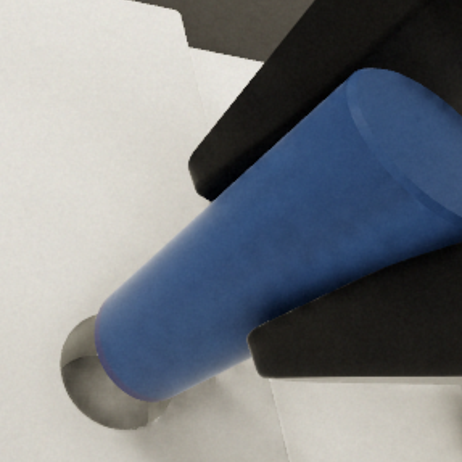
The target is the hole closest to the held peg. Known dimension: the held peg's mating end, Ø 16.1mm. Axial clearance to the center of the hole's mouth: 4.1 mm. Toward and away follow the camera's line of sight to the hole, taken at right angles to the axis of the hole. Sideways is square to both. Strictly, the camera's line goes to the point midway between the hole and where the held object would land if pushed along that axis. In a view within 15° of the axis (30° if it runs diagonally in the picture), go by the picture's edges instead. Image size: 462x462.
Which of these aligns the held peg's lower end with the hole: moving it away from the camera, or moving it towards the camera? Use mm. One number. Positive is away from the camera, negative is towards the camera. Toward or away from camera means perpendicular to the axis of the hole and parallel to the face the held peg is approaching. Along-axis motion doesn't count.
-3.0
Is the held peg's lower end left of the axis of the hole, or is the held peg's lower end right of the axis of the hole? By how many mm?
Right, 1.6 mm
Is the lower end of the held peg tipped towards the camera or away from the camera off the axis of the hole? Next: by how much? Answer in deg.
Away, 2.7°
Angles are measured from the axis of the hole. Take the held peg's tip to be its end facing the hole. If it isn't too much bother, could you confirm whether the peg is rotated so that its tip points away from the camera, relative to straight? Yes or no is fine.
Yes
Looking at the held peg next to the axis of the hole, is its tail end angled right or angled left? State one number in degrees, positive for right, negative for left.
14.0
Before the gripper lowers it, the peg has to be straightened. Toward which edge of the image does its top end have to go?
Left
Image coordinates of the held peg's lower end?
(144, 341)
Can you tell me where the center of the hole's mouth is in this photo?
(118, 366)
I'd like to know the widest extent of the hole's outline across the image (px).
121 px
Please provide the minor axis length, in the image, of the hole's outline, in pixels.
106 px
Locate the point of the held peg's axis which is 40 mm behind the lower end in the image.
(344, 202)
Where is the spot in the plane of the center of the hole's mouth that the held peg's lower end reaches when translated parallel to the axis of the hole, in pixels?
(136, 355)
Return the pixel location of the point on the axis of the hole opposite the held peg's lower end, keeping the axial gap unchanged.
(125, 352)
